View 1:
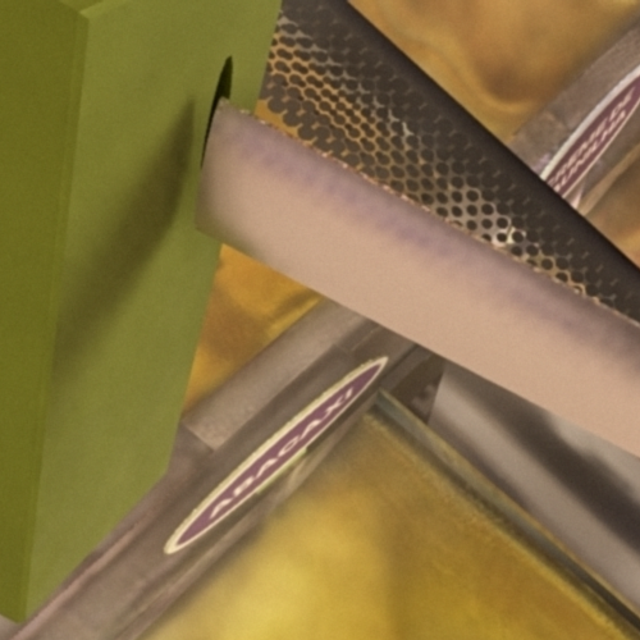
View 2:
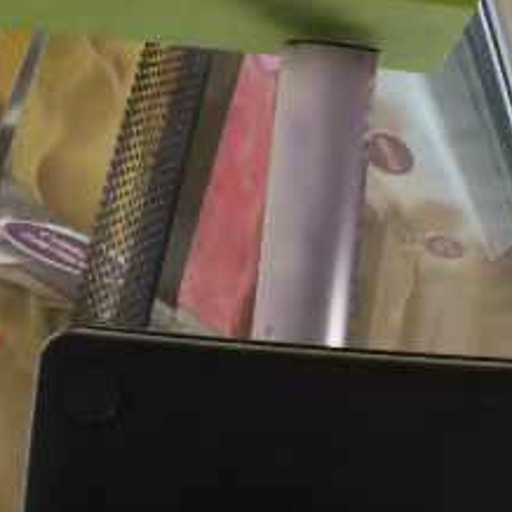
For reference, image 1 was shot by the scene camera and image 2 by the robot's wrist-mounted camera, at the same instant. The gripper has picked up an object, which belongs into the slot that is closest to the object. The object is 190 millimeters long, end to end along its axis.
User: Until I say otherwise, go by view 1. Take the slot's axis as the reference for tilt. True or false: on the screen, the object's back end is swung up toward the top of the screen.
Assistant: True

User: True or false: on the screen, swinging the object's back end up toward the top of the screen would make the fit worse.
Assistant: True

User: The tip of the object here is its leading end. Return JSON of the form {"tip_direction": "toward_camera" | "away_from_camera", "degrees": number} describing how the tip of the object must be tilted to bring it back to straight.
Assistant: {"tip_direction": "away_from_camera", "degrees": 4}

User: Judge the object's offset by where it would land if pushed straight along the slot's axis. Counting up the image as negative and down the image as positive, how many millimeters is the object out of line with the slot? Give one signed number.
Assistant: +3.7 mm

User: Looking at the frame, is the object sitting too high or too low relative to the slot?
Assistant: Too low

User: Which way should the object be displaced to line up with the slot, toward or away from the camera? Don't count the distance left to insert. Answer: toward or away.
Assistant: away
